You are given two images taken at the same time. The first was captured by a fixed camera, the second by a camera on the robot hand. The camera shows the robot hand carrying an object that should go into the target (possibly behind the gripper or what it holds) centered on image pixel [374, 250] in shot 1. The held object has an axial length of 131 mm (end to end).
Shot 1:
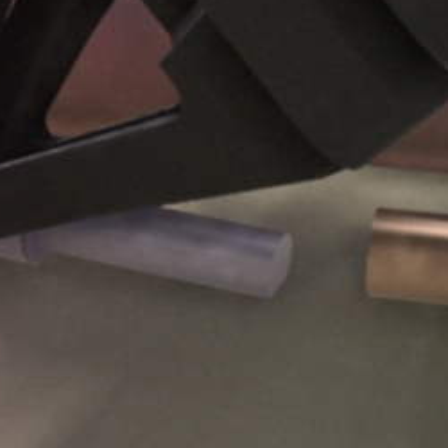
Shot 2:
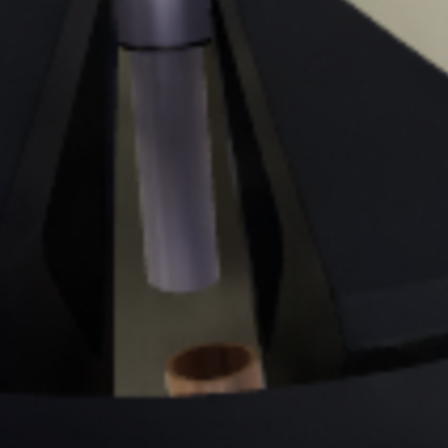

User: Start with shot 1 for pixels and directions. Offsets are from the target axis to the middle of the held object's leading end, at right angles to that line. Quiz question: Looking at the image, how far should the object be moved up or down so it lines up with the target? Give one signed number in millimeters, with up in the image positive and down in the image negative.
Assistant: +3.6 mm

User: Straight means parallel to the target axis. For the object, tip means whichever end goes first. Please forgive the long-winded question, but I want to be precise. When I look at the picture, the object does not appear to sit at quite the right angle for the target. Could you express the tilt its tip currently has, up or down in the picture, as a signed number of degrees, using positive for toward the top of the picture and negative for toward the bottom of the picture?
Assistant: -5°

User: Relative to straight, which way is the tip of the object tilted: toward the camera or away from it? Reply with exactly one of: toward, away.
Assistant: toward

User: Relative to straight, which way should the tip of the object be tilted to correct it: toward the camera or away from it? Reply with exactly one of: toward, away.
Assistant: away
